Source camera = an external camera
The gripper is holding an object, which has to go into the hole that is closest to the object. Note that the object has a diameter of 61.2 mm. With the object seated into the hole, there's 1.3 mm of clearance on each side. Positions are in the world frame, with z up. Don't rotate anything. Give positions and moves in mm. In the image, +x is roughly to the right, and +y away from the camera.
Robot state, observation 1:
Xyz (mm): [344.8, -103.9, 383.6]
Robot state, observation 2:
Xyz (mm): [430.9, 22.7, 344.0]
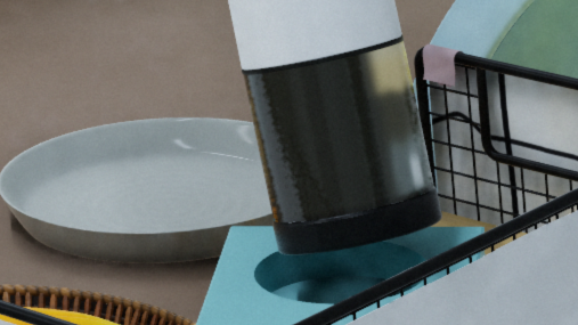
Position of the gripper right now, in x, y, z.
[430.9, 22.7, 344.0]

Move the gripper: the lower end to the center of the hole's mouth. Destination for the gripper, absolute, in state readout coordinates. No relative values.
[424.0, 17.1, 332.6]

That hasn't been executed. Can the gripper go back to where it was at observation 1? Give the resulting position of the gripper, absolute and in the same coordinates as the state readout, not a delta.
[344.8, -103.9, 383.6]

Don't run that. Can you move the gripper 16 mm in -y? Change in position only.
[0.0, -16.0, 0.0]
